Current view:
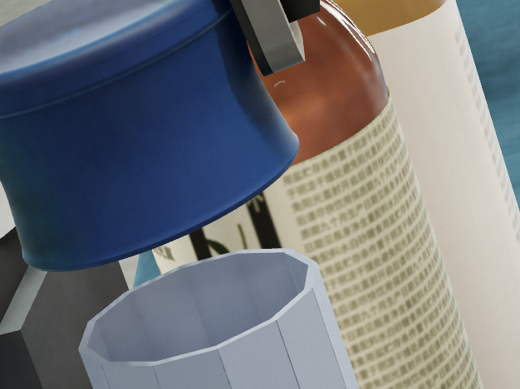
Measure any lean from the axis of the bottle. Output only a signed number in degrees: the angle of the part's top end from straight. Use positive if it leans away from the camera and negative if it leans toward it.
3
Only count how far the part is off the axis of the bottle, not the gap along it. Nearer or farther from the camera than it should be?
farther
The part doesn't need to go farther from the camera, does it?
No, it doesn't.
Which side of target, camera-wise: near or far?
Far.
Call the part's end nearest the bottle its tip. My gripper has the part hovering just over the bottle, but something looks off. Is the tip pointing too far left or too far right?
Too far right.
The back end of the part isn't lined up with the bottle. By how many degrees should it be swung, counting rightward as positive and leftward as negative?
+4°
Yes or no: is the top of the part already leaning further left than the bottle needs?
yes
